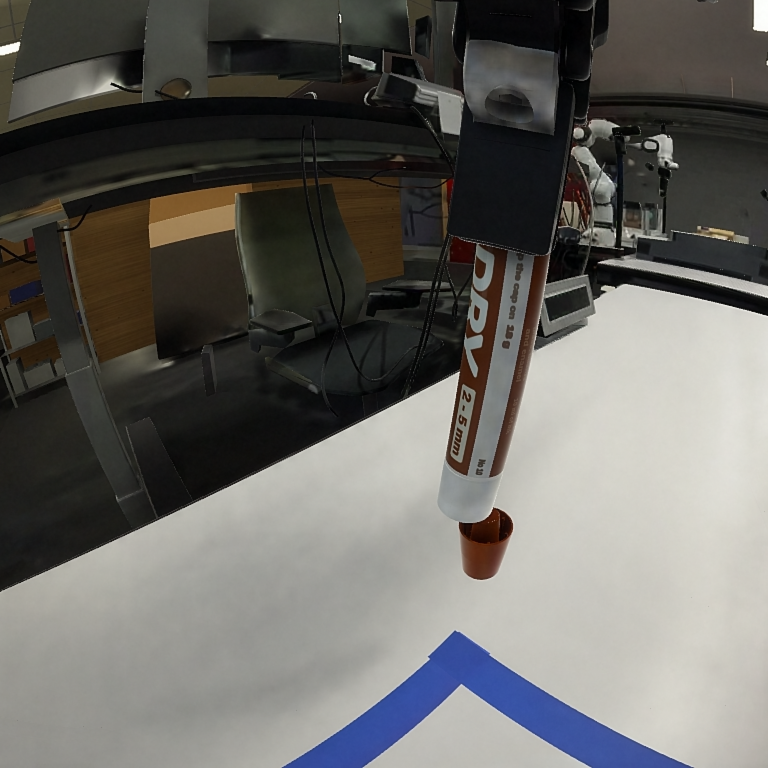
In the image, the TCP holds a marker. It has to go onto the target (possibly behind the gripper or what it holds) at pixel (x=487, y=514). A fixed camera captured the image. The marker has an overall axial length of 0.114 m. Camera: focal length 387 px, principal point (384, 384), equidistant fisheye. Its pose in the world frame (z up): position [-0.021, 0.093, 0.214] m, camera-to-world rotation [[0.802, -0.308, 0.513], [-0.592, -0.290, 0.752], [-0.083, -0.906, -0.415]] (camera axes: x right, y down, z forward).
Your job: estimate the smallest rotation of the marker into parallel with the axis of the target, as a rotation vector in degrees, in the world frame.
[-5, -7, 0]
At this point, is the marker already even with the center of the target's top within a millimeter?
No
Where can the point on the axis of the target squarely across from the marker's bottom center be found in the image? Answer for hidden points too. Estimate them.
(489, 493)
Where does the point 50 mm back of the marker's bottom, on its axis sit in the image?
(497, 352)
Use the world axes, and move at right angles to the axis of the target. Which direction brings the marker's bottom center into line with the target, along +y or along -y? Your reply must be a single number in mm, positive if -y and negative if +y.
2
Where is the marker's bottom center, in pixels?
(464, 503)
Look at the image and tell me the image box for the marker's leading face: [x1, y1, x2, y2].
[436, 485, 492, 523]
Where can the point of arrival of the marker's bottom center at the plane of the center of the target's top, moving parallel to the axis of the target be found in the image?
(463, 524)
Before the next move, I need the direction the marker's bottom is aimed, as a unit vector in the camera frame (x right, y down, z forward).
[-0.07, 0.91, 0.42]
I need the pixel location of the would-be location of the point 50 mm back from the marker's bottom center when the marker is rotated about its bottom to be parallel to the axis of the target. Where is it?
(468, 352)
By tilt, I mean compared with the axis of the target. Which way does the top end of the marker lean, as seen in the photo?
Right
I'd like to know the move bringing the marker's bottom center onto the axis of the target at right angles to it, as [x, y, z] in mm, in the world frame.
[9.1, -2.5, 0.0]
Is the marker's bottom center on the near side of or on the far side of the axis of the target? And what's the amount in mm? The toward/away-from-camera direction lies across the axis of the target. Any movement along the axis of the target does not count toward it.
Near side, 5 mm
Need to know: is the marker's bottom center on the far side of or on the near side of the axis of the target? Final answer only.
Near side
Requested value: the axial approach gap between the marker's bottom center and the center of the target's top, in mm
9 mm
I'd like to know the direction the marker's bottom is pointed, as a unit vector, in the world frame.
[-0.12, 0.09, -0.99]
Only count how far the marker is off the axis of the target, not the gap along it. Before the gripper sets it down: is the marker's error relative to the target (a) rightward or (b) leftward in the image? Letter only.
b
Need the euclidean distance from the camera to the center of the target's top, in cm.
13.4 cm
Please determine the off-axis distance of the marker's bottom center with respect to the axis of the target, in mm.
9 mm
